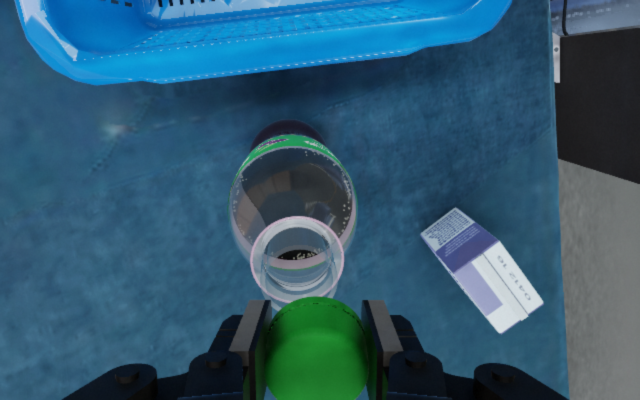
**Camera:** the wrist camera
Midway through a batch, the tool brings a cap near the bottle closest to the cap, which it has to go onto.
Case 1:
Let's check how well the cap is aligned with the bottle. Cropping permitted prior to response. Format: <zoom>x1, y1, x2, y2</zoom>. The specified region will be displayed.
<zoom>260, 160, 500, 400</zoom>
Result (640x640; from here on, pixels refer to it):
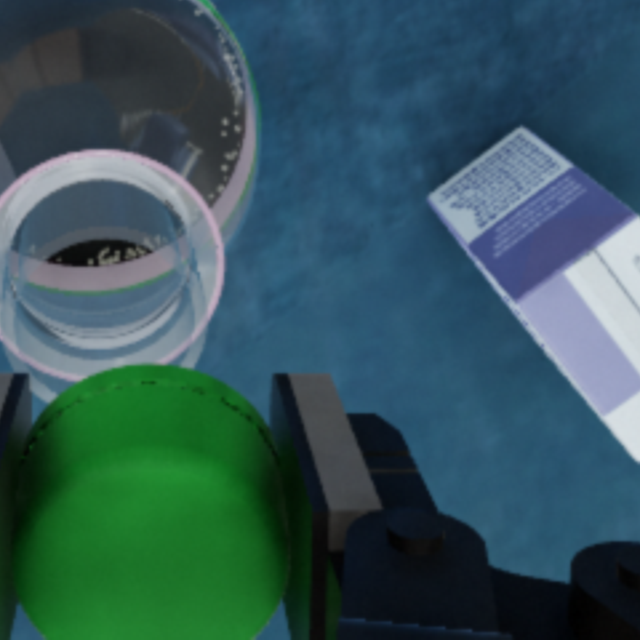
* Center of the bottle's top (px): (104, 323)
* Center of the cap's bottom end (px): (149, 476)
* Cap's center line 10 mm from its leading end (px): (150, 532)
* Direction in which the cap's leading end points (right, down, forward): [-0.01, -0.34, 0.94]
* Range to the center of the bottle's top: 15.3 cm
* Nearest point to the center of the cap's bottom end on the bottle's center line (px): (106, 353)
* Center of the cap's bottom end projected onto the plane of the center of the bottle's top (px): (145, 441)

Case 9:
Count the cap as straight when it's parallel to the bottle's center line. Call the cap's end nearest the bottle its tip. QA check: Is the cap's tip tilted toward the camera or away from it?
The tip is tilted 4° toward the camera.

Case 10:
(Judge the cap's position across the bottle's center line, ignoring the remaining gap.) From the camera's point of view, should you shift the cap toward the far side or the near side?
The near side

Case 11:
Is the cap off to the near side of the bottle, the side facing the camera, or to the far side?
far
